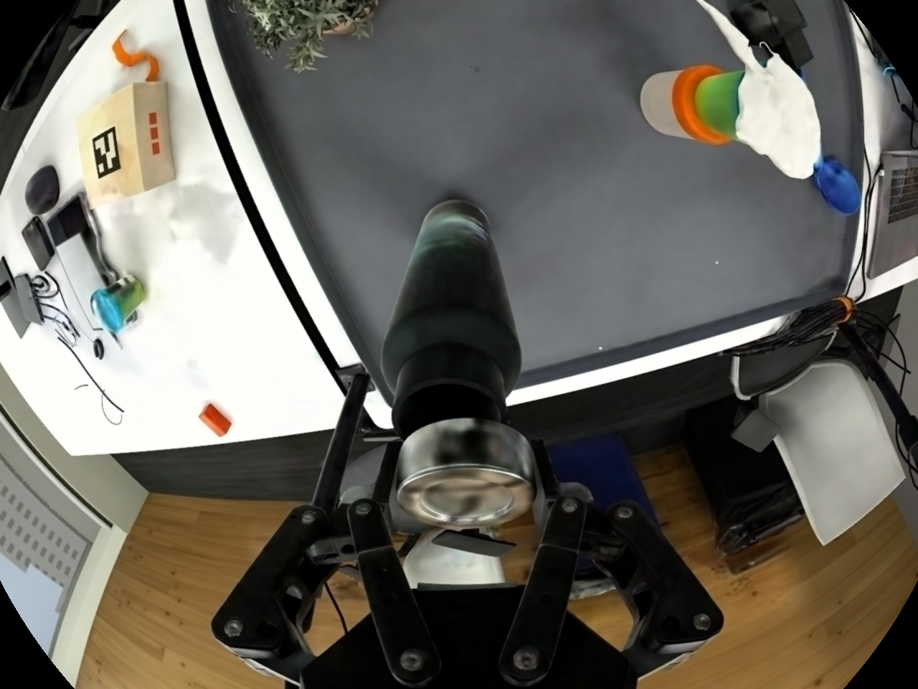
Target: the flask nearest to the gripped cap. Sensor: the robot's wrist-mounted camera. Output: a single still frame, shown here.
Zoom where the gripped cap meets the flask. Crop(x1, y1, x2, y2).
crop(300, 320, 570, 590)
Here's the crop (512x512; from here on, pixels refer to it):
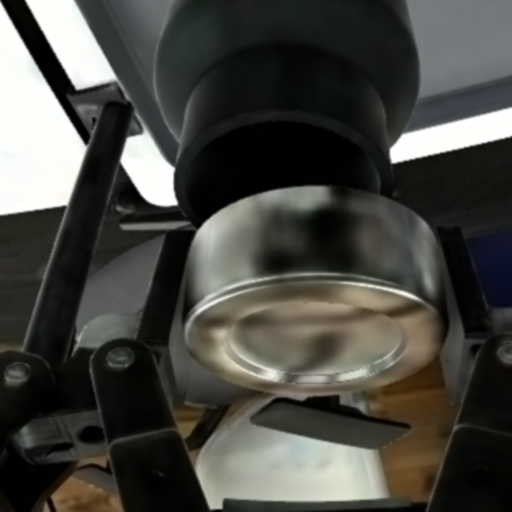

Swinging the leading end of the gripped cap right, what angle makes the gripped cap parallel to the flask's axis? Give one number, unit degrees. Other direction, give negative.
0

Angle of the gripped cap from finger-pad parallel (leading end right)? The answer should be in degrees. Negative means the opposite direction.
0

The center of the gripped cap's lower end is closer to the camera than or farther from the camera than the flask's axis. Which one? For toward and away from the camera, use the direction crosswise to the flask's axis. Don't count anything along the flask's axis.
Farther

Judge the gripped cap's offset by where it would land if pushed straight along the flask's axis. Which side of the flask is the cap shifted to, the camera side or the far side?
The far side, 15.5 mm.

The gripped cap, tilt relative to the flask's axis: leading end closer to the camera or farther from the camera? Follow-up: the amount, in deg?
3 deg closer

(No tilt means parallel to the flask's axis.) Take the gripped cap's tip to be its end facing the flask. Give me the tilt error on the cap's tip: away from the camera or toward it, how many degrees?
Toward the camera, 3°
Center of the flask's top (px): (283, 194)
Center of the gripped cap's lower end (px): (314, 263)
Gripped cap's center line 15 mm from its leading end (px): (314, 320)
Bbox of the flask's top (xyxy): [173, 110, 394, 260]
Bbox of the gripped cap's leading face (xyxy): [190, 184, 438, 321]
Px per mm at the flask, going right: 4.6
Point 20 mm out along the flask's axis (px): (281, 267)
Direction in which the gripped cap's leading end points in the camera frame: [0.00, -0.62, 0.79]
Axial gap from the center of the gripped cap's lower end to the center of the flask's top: 7.4 mm
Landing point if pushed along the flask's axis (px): (313, 238)
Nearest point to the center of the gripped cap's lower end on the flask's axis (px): (282, 219)
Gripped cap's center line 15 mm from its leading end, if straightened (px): (314, 318)
